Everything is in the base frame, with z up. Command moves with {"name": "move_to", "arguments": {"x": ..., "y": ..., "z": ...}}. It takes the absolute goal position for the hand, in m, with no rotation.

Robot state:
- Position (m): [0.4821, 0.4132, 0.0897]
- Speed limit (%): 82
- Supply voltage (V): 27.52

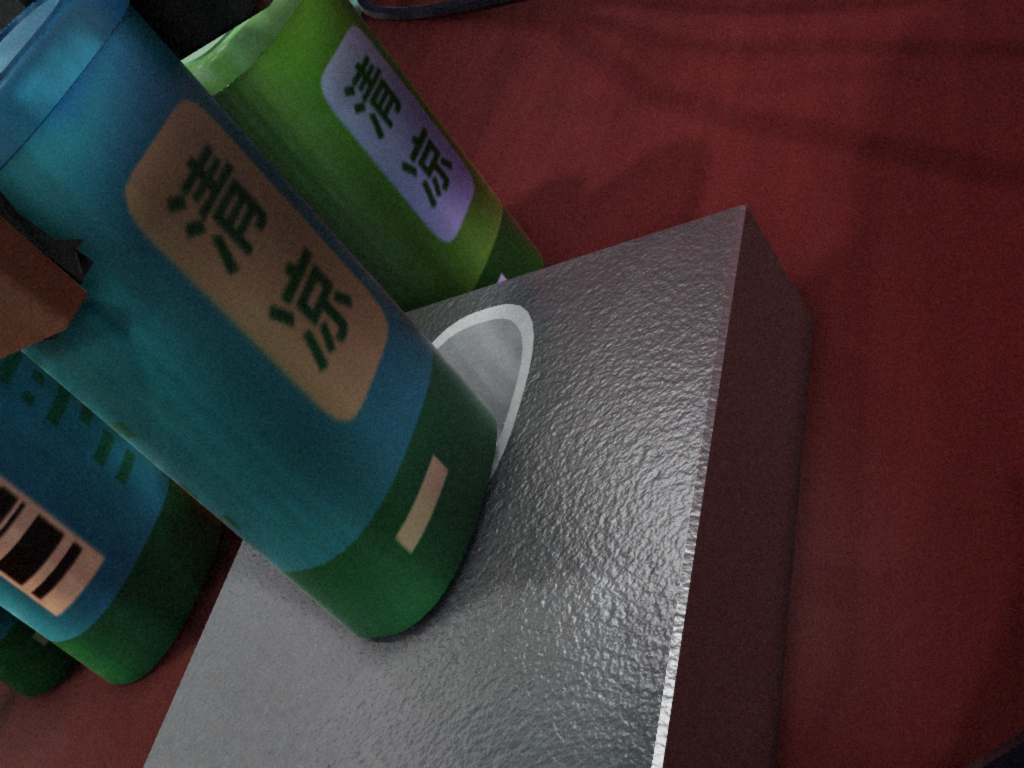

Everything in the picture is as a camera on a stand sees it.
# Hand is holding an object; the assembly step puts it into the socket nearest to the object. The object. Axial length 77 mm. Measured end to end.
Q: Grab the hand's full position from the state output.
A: [0.4821, 0.4132, 0.0897]
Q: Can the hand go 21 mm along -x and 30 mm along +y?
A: {"name": "move_to", "arguments": {"x": 0.4611, "y": 0.4432, "z": 0.0897}}
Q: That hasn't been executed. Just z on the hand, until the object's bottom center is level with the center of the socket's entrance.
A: {"name": "move_to", "arguments": {"x": 0.4821, "y": 0.4132, "z": 0.0880}}
